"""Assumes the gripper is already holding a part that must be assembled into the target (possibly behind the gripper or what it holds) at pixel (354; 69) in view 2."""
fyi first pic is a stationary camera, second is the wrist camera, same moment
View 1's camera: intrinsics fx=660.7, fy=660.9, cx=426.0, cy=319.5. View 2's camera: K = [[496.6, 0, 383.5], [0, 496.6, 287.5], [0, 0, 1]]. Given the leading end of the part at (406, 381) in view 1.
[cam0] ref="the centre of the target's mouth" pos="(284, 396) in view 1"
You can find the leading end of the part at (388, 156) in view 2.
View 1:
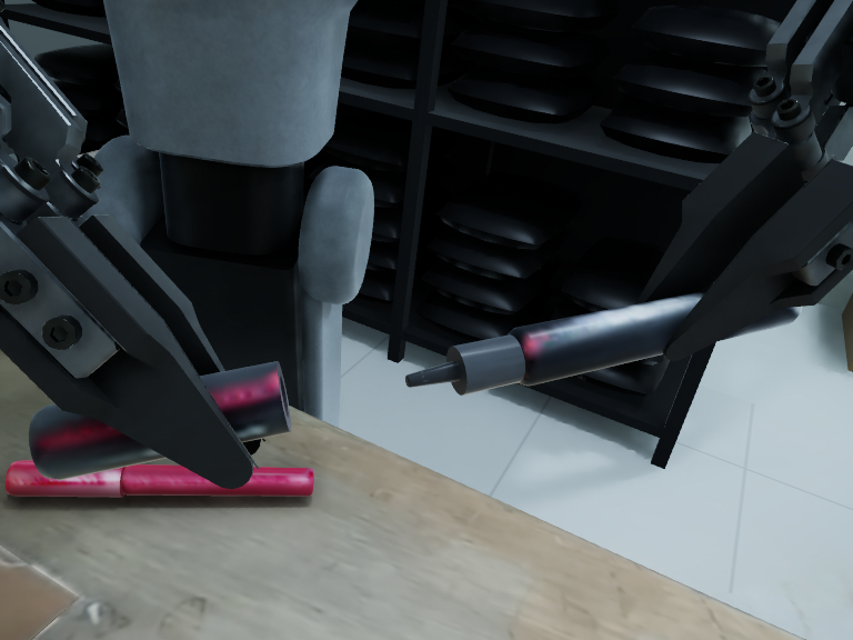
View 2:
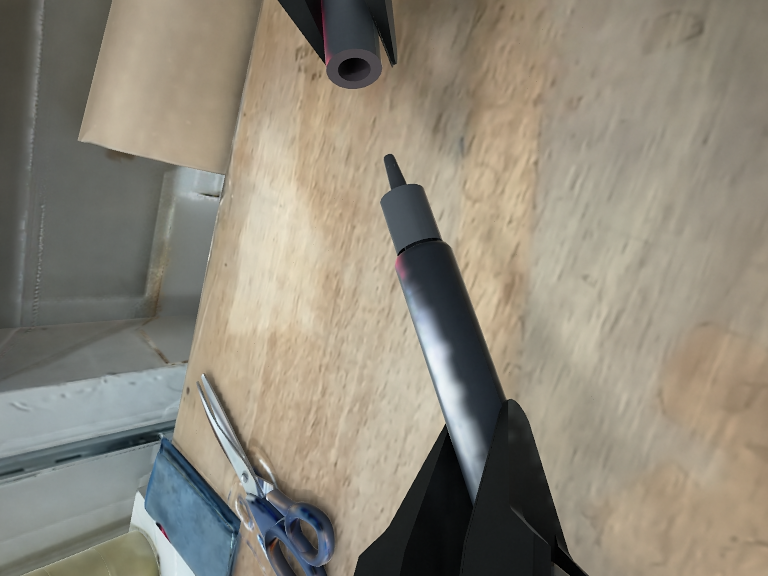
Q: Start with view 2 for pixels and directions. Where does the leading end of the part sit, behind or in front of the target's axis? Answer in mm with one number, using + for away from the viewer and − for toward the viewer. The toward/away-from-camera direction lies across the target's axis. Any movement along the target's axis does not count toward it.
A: 1.7
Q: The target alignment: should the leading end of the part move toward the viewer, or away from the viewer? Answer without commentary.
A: toward
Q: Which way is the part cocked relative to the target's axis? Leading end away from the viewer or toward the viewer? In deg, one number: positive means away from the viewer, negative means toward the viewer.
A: 1
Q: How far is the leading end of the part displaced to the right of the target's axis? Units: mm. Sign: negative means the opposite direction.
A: 6.7
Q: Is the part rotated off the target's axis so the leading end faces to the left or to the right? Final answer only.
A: left
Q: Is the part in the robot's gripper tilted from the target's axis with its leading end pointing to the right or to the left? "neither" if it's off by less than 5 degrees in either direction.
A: left
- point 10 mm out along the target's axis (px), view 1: (331, 387)
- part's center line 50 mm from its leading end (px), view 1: (592, 341)
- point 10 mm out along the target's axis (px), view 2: (357, 100)
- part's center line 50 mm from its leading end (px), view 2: (450, 336)
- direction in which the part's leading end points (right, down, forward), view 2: [-0.28, -0.91, 0.31]
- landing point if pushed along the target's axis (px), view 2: (378, 71)
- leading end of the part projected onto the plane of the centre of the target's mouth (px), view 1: (288, 405)
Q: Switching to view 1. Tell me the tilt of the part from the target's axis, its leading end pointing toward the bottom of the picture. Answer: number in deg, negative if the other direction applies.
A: 1
